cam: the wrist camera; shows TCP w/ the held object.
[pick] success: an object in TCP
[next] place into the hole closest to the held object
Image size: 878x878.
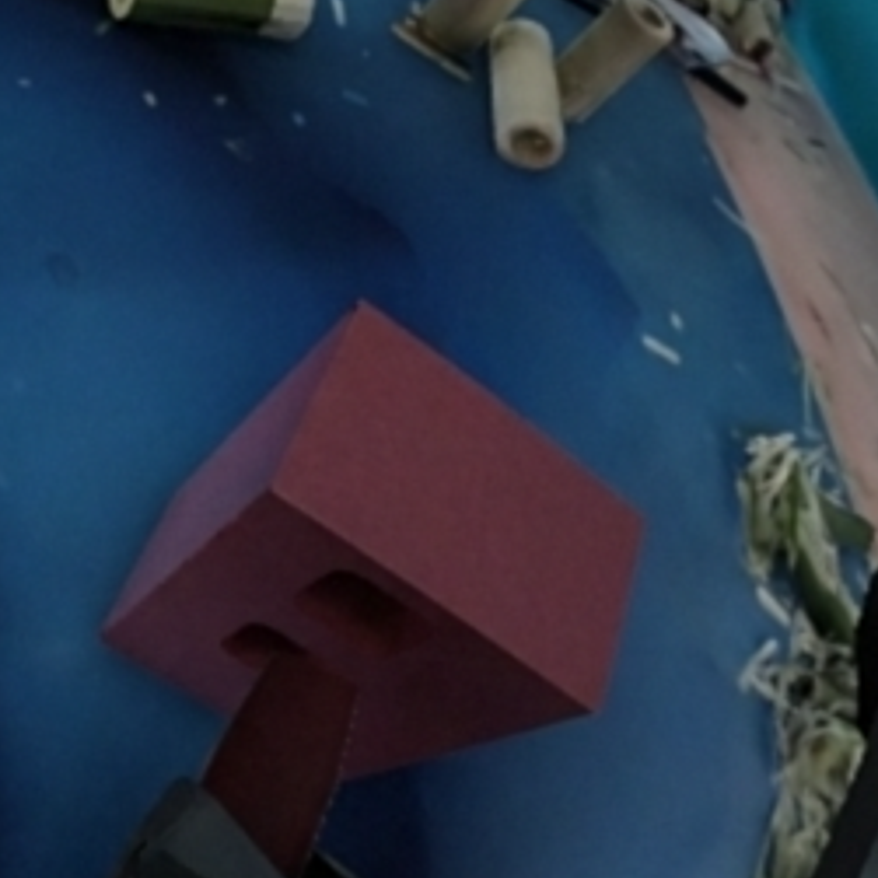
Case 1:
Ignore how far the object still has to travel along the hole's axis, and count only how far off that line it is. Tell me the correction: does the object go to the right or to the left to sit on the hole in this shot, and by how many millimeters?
To the right, 4.2 millimeters
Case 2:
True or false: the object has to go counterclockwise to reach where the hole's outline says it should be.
False.
